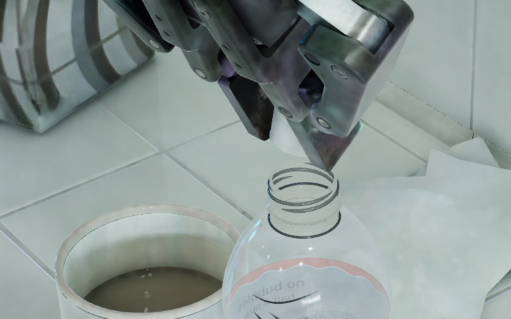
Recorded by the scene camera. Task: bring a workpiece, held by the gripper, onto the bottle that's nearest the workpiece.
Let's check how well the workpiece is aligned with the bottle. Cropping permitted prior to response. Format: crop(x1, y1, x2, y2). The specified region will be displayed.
crop(240, 70, 390, 220)
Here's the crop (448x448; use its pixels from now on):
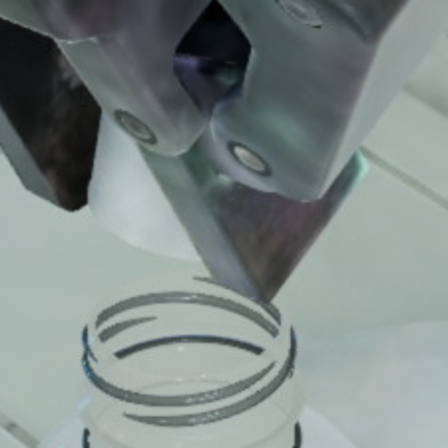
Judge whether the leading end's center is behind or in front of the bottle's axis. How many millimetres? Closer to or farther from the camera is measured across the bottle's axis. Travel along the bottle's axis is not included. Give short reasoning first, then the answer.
Leading end at (196,211), bottle at (188,321)
Gap along the axis ≈ 12.7 mm
Pushed straight on, it lands at (198,300)
Its miss has a component of 19.8 px away from the viewer
Scale that way ≈ 4.62 px/mm
Offset = 19.8 / 4.62 = 4.3 mm
=> 4.3 mm behind
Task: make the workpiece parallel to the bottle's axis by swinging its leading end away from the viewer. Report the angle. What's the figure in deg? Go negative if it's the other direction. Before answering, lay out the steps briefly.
If it were straight, the workpiece would be seen about 58° from end-on
It's seen about 63° from end-on
Its upper end leans 63 - 58 = 5° away from the viewer, so its leading end points toward the viewer
=> 5
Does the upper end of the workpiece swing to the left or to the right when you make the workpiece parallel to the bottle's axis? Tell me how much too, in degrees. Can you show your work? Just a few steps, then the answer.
Leading end at (196,211)
10 mm back along its center line: (207,135)
If it were straight, that would be at (194,138)
The difference has a component of 13.4 px to the right
At about 8.59 px/mm, that's 13.4 / 8.59 = 1.6 mm
Its upper end leans asin(1.6 / 10) = 9° that way, so its leading end points to the left
=> 9 degrees left
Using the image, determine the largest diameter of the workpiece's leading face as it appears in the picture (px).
219
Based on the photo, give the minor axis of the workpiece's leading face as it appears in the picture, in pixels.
99
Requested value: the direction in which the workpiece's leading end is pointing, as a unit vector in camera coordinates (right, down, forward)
[-0.12, 0.88, 0.47]
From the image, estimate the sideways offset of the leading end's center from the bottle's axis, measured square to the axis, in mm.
4.5
